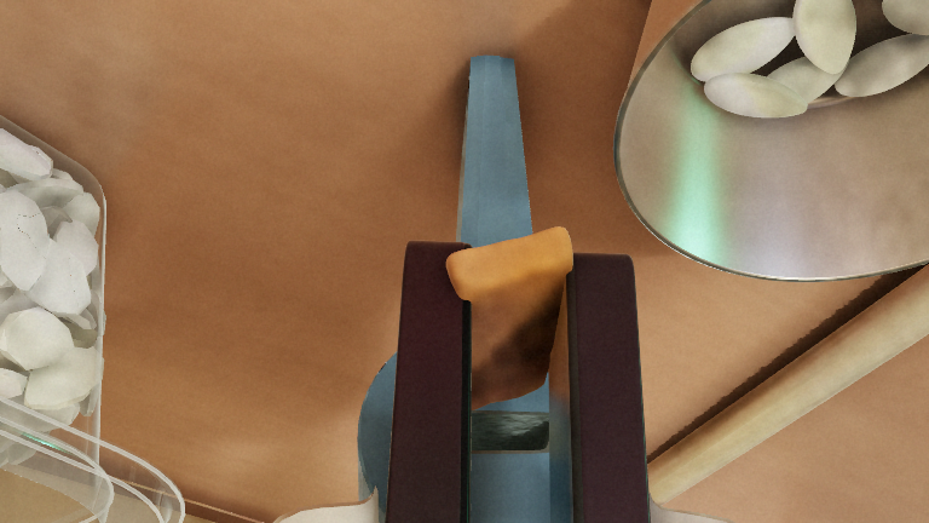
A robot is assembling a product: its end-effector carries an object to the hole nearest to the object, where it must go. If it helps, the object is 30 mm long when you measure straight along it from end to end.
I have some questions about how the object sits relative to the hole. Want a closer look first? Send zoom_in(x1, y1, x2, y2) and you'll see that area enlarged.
zoom_in(310, 53, 780, 523)
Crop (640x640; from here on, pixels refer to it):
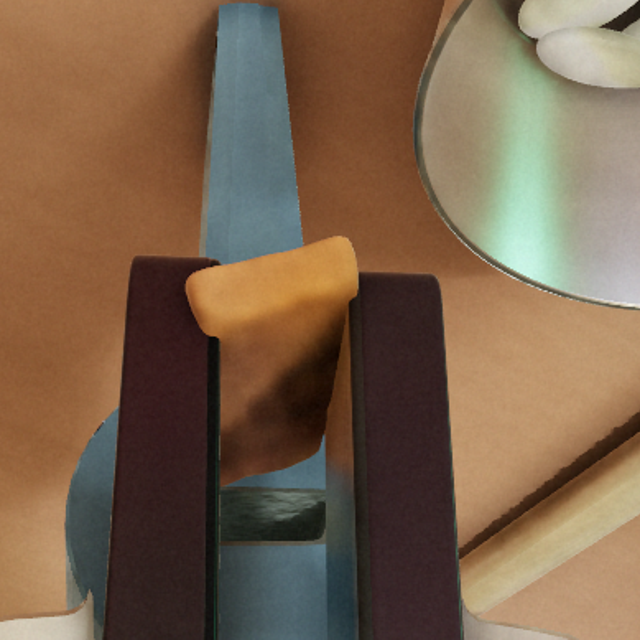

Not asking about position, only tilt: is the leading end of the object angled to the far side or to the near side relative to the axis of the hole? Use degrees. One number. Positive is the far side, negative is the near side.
4

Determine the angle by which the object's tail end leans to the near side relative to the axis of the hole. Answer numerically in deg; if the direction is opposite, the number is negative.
4

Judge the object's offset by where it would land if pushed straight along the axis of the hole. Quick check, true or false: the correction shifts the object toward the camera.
False

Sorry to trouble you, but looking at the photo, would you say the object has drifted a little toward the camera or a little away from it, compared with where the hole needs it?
toward

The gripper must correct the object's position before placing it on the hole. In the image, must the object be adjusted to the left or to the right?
To the right

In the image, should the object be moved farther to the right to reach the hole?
Yes
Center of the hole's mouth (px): (262, 516)
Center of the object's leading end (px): (253, 462)
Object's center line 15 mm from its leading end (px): (264, 375)
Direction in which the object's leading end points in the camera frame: [-0.04, 0.55, 0.83]
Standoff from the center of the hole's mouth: 13.4 mm
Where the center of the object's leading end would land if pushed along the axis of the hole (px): (240, 535)
